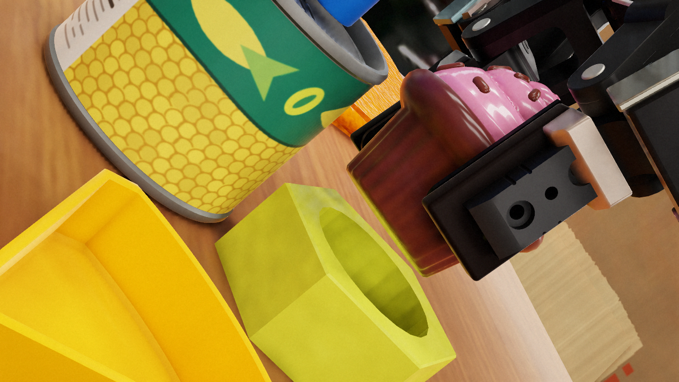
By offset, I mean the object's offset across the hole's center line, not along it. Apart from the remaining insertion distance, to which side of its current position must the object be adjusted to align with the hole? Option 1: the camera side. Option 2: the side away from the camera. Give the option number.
2
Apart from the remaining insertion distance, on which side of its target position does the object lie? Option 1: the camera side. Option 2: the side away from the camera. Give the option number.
1
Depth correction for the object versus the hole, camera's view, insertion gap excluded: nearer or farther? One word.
farther
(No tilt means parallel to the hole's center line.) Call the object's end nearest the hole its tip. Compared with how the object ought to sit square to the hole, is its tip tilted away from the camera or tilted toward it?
Toward it
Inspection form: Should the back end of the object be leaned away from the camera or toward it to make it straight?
The back end should be leaned 17° toward the camera.
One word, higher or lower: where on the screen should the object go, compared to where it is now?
lower
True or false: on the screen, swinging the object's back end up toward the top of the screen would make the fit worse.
False
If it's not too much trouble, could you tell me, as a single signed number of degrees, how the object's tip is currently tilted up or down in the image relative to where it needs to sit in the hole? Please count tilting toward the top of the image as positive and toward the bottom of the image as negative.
+4°
